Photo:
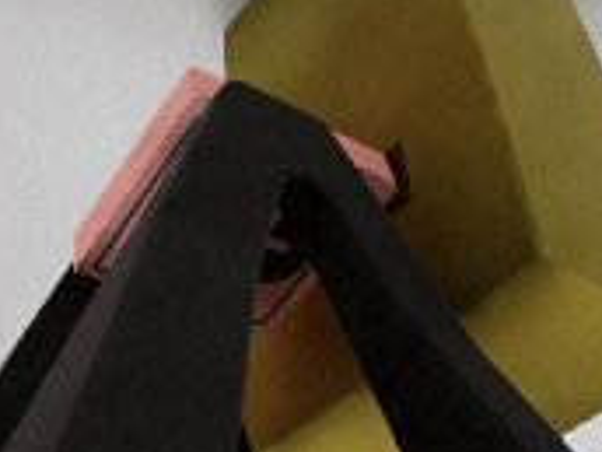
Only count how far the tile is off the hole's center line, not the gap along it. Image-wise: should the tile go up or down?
Up

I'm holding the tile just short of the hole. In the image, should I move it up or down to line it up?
up

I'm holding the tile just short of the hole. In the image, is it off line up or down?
down

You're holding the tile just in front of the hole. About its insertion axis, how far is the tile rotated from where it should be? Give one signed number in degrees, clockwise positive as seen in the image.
-11°

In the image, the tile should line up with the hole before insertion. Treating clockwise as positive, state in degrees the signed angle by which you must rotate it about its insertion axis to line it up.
+11°

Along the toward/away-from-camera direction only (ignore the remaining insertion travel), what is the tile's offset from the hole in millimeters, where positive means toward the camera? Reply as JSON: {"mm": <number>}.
{"mm": 6}

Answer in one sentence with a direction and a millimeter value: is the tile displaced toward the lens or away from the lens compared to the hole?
It is displaced 6 mm toward the lens.

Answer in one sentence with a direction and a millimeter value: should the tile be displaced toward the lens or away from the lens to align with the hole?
It should be displaced 6 mm away from the lens.

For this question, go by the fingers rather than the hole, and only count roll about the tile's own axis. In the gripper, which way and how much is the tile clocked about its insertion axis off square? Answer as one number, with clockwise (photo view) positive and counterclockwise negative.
-11°

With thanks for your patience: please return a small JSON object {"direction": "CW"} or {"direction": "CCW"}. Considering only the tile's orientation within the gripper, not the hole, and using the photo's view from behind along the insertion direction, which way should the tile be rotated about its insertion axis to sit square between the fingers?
{"direction": "CW"}
